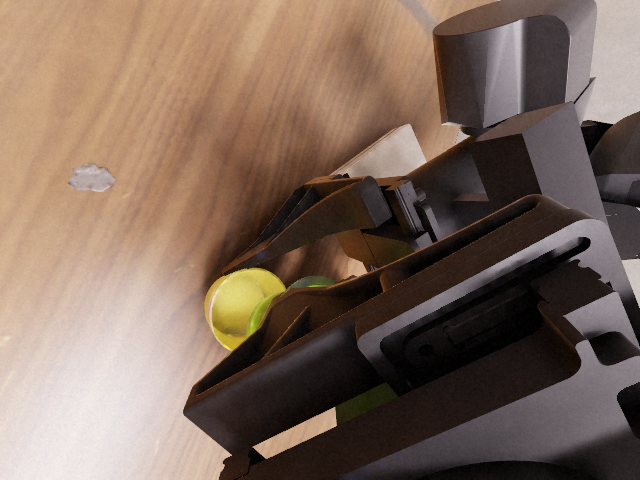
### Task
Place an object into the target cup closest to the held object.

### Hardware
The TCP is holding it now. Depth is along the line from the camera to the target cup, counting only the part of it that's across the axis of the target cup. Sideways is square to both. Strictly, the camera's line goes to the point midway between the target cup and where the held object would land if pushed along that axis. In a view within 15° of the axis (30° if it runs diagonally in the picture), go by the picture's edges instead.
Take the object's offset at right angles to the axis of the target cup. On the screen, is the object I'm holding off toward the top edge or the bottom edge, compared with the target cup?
bottom
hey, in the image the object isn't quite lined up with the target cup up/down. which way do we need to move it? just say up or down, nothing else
up
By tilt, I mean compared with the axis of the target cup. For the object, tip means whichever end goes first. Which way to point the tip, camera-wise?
Away from the camera.
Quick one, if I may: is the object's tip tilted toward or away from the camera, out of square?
Toward
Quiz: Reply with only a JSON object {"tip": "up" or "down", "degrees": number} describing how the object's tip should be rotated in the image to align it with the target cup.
{"tip": "up", "degrees": 8}
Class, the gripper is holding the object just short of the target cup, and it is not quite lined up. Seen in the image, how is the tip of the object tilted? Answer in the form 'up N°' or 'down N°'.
down 8°
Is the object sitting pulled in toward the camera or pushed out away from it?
Pushed out away from the camera, 6.4 mm.
